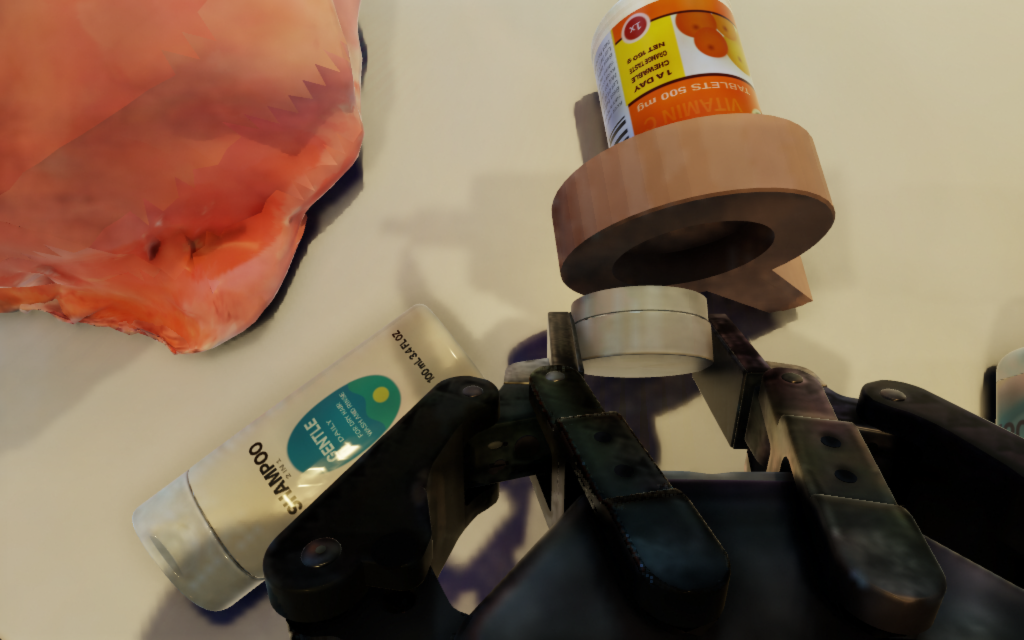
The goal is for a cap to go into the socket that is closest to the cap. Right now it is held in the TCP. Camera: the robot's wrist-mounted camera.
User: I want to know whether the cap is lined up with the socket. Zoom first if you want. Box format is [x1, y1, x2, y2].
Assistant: [460, 0, 910, 450]
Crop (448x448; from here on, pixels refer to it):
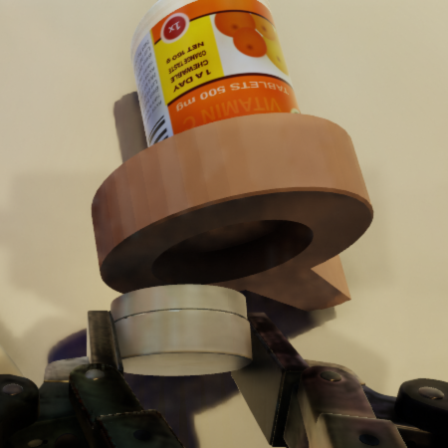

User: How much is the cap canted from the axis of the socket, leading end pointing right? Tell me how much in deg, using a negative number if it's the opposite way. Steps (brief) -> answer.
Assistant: Leading end at (176, 304)
10 mm back along its center line: (177, 338)
If it were straight, that would be at (182, 337)
The difference has a component of 4.8 px left
At about 3.61 px/mm, that's 4.8 / 3.61 = 1.3 mm
Its rear end leans asin(1.3 / 10) = 7° that way, so its leading end points right
Answer: 7

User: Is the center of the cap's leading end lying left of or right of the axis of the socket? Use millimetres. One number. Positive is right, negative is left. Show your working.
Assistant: Leading end at (176, 304), socket at (229, 256)
Gap along the axis ≈ 8.9 mm
Pushed straight in, it lands at (171, 275)
Its miss has a component of 61.0 px left
Scale that way ≈ 3.65 px/mm
Offset = 61.0 / 3.65 = 16.7 mm
Answer: -16.7

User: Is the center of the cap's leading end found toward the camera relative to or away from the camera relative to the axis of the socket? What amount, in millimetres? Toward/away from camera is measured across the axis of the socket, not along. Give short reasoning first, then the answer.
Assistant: Leading end at (176, 304), socket at (229, 256)
Gap along the axis ≈ 8.9 mm
Pushed straight in, it lands at (171, 275)
Its miss has a component of 6.7 px away from the camera
Scale that way ≈ 1.18 px/mm
Offset = 6.7 / 1.18 = 5.7 mm
Answer: 5.7 mm away
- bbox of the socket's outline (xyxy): [151, 219, 313, 284]
